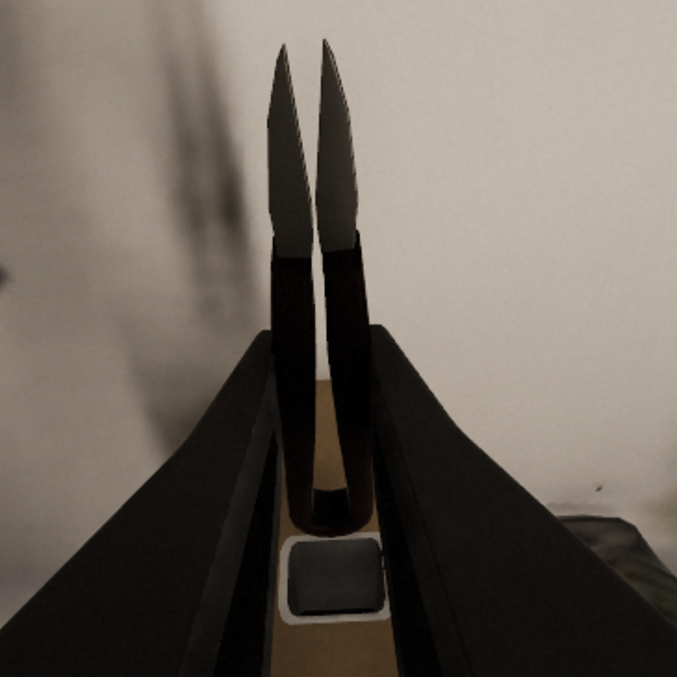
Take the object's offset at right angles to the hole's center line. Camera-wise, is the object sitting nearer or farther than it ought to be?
nearer
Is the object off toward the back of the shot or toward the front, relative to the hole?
Toward the front
